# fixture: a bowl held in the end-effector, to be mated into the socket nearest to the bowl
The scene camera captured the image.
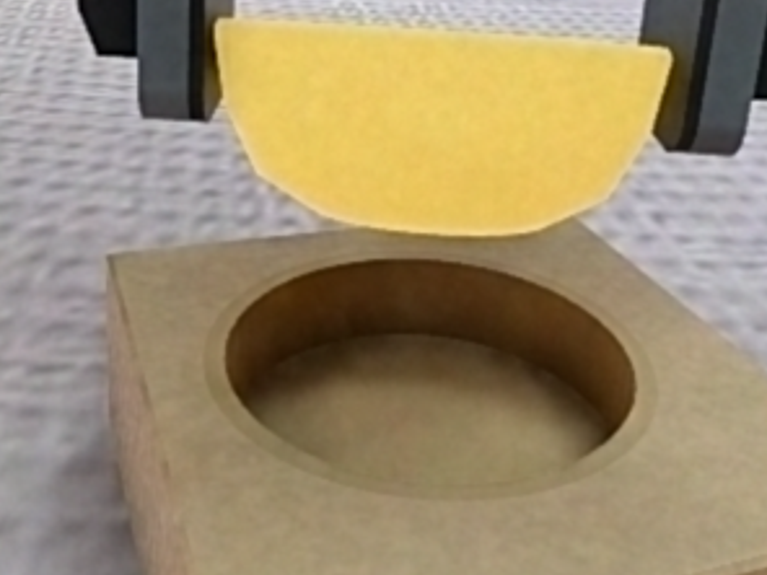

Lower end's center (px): (428, 213)
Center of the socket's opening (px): (430, 351)
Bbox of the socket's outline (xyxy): [223, 258, 634, 483]
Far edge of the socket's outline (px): (436, 259)
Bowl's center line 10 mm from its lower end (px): (435, 123)
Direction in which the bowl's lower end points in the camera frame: [-0.07, 1.00, 0.04]
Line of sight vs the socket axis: 58.8°
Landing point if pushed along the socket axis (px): (417, 358)

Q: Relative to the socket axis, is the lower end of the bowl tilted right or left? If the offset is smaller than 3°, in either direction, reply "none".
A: none

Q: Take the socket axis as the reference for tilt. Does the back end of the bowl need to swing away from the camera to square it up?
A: No

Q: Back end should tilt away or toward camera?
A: toward

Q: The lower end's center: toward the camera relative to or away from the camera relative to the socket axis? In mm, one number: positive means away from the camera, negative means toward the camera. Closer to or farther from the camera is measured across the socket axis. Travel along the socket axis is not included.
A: -2

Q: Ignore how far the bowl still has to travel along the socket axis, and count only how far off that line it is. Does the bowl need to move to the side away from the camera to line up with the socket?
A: Yes
